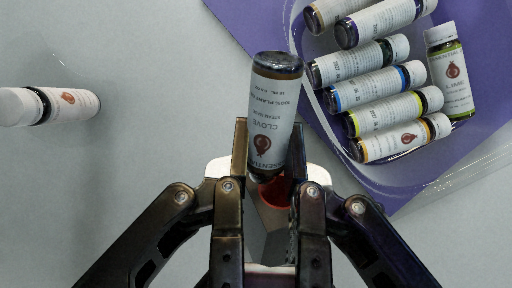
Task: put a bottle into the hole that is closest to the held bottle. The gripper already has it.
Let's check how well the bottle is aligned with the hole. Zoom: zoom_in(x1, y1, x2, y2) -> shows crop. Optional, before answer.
zoom_in(110, 0, 360, 250)
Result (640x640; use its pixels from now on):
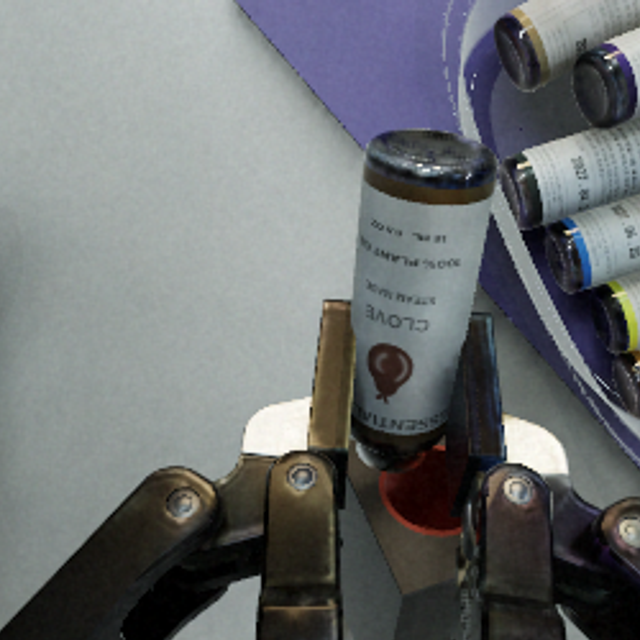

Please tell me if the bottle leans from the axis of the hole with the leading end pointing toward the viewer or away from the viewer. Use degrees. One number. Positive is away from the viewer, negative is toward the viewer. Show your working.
Leading end at (391, 448)
50 mm back along its center line: (418, 250)
If it were straight, that would be at (418, 273)
The difference has a component of 25.3 px away from the viewer
At about 3.16 px/mm, that's 25.3 / 3.16 = 8.0 mm
Its rear end leans asin(8.0 / 50) = 9° that way, so its leading end points toward the viewer
Final answer: -9

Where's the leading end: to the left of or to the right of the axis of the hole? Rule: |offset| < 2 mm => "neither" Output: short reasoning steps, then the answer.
Leading end at (391, 448), hole at (434, 487)
Gap along the axis ≈ 13.8 mm
Pushed straight in, it lands at (385, 484)
Its miss has a component of 49.0 px to the left
Scale that way ≈ 4.11 px/mm
Offset = 49.0 / 4.11 = 11.9 mm
Final answer: Left

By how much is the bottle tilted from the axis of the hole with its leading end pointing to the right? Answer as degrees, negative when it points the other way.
1
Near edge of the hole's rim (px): (427, 529)
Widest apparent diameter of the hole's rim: 101 px
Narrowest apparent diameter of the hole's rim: 80 px
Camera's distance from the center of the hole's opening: 17.5 cm
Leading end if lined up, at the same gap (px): (443, 452)
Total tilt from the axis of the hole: 9°
